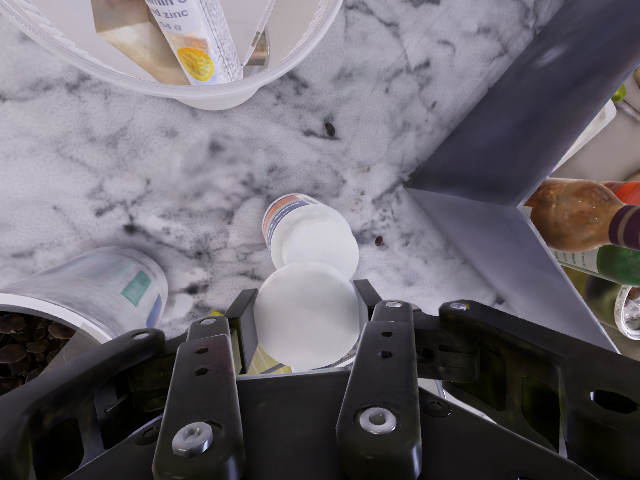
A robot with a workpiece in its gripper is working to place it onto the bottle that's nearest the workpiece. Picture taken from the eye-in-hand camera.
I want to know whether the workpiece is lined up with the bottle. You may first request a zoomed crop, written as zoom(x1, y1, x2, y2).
zoom(210, 170, 430, 390)
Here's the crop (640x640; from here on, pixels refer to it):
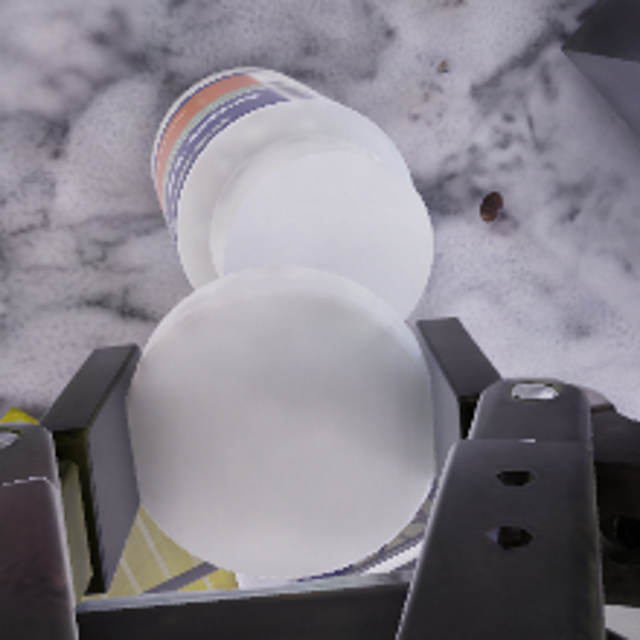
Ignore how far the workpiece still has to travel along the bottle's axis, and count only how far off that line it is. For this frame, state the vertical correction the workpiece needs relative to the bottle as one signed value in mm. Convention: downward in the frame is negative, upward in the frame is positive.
+14 mm
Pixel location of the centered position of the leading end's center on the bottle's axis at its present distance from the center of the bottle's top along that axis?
(381, 316)
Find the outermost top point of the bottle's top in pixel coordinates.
(332, 150)
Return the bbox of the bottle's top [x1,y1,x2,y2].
[222, 151, 433, 360]
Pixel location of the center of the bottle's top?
(331, 259)
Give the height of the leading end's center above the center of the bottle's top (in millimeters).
29 mm
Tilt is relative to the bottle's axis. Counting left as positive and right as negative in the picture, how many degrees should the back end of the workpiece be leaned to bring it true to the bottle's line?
-13°
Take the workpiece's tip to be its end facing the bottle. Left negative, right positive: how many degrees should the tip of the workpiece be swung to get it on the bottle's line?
-13°
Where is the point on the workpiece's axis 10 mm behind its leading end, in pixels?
(282, 439)
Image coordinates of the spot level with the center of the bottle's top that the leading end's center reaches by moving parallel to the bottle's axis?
(250, 335)
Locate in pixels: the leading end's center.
(283, 407)
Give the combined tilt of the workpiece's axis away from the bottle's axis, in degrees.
13°
